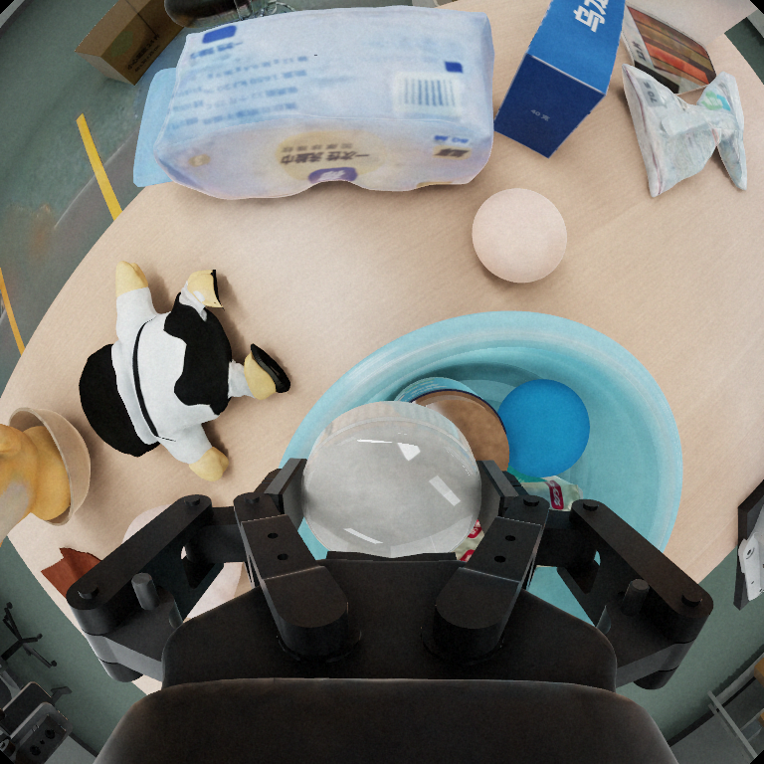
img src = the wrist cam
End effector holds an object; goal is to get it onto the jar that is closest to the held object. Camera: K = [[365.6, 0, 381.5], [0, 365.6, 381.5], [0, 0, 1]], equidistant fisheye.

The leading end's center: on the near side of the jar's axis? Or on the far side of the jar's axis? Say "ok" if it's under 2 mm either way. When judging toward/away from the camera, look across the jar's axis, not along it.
Near side
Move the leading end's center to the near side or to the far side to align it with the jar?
Far side
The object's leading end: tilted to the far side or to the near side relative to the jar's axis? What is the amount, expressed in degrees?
11° to the near side
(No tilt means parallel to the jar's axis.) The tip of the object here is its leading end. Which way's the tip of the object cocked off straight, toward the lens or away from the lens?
Toward
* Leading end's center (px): (391, 477)
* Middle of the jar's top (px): (449, 460)
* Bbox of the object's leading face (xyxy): [308, 400, 473, 537]
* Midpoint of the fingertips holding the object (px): (391, 482)
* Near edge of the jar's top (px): (439, 400)
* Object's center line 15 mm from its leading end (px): (391, 499)
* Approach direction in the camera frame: [0.04, -0.14, 0.99]
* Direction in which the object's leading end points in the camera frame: [0.02, -0.33, 0.94]
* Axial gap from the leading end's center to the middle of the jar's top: 0.028 m
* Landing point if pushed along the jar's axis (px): (392, 455)
